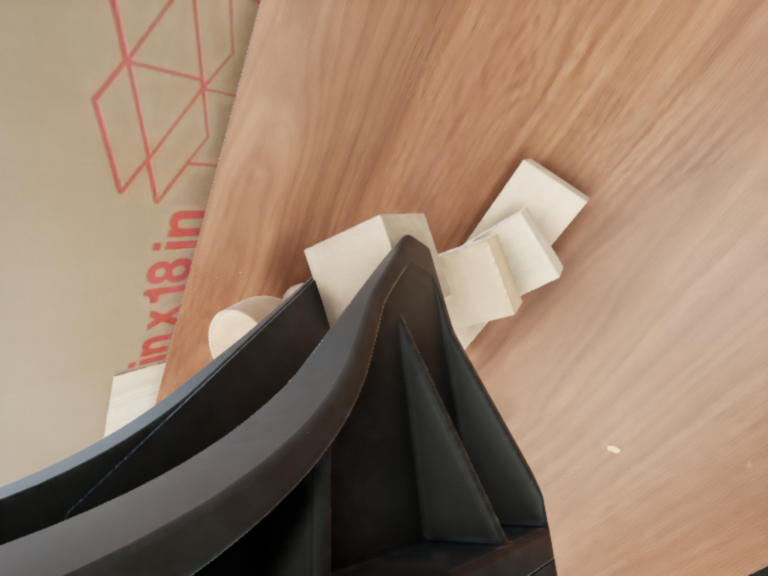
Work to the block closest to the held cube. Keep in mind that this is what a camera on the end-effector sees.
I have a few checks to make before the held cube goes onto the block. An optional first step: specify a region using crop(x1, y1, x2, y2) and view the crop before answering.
crop(300, 120, 590, 410)
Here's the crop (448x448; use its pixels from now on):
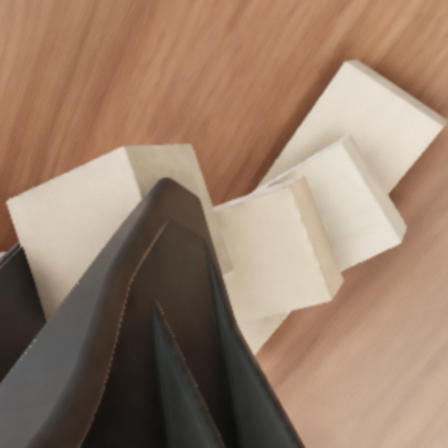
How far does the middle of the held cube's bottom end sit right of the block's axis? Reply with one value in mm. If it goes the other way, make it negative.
-17
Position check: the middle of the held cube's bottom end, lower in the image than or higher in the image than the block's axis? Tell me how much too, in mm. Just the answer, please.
higher, 11 mm
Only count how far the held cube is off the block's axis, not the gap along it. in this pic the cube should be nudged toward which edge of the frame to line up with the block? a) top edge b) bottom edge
b
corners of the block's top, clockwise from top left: (183, 222), (288, 185), (333, 302), (225, 328)
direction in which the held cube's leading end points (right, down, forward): [0.50, -0.17, 0.85]
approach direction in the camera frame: [0.47, -0.28, 0.83]
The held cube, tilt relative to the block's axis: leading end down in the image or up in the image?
down
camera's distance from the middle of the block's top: 16.2 cm
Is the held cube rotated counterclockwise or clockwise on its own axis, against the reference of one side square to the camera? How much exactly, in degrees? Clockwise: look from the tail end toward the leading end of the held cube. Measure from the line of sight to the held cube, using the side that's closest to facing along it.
counterclockwise, 4°
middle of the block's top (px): (255, 260)
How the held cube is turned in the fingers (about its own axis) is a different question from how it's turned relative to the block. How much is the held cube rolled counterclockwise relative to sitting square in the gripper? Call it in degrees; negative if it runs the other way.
+1
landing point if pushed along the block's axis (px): (190, 209)
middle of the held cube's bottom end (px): (155, 228)
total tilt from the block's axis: 7°
